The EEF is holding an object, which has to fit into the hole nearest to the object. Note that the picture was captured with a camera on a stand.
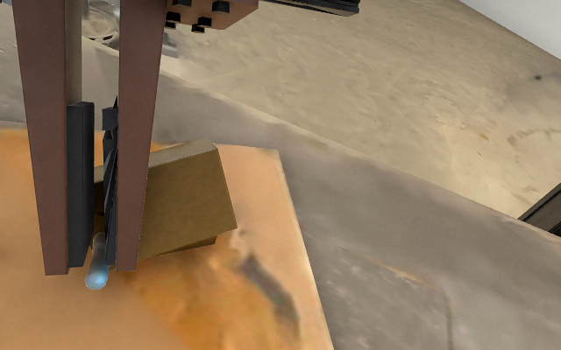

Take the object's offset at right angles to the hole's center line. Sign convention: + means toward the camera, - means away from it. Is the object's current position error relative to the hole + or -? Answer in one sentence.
The error is -.
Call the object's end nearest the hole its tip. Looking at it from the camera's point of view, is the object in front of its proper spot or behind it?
behind
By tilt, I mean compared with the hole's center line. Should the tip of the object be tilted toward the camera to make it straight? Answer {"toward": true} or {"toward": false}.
{"toward": true}
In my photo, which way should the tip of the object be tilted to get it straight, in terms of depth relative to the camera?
Toward the camera
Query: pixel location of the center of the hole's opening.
(102, 220)
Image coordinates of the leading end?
(102, 238)
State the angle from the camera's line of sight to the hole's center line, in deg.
22
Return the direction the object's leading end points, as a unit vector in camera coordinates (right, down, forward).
[-0.37, -0.19, 0.91]
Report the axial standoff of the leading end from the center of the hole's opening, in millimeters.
1
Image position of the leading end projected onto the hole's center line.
(102, 221)
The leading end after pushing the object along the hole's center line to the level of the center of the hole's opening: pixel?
(102, 236)
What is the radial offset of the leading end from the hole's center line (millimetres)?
5
